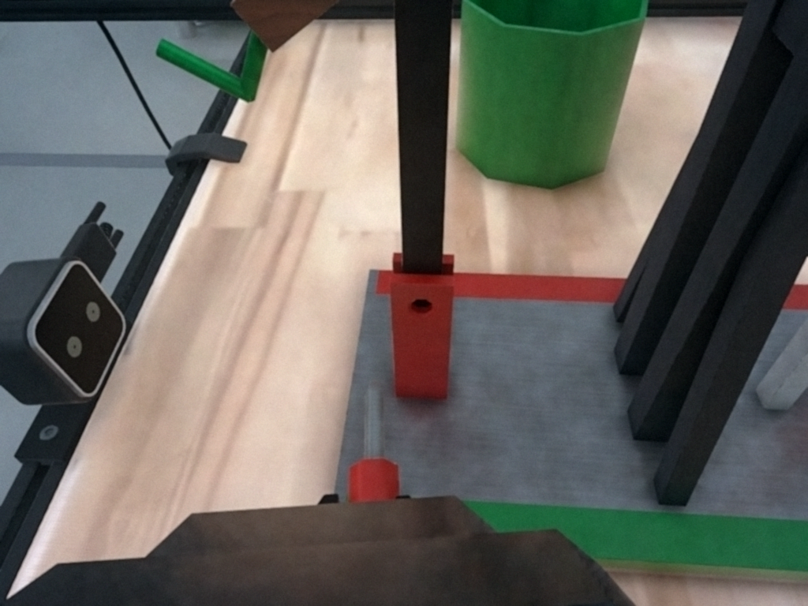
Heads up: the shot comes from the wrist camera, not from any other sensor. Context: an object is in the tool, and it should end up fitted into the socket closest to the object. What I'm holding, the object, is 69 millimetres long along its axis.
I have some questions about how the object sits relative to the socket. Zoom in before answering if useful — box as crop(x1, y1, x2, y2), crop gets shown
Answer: crop(290, 260, 510, 480)
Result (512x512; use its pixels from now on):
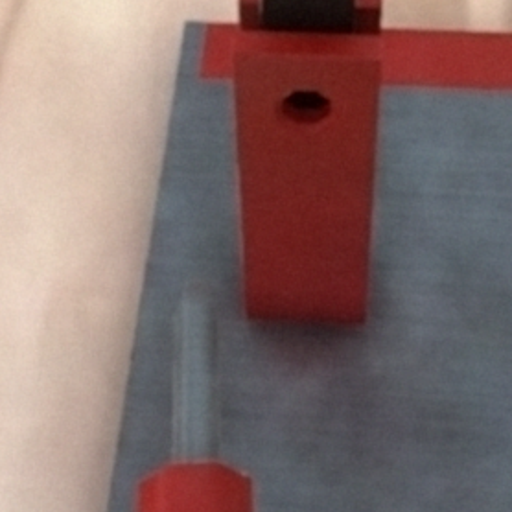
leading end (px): (196, 281)
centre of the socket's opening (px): (305, 111)
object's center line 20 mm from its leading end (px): (196, 402)
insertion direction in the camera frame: [0.07, -0.73, 0.68]
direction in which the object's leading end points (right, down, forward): [-0.04, -0.69, 0.72]
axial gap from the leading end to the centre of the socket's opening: 28.3 mm
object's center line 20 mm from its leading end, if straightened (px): (180, 407)
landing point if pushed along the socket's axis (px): (215, 132)
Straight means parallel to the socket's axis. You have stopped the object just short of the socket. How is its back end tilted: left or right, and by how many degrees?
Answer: Right, 5.9°
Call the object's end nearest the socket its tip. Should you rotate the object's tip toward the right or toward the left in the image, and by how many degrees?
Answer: Toward the right, 5.9°
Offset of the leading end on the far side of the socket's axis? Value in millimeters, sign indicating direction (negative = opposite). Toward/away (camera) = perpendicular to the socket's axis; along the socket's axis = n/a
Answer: 6.7
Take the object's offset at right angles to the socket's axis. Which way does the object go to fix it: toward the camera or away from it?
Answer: Toward the camera, 6.7 mm.
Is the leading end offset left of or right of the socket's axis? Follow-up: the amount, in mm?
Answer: 13.5 mm left
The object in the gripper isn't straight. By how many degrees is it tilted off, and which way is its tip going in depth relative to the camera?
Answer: 4.0°, tip away from the camera
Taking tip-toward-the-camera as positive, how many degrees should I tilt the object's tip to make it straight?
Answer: 4.0 degrees
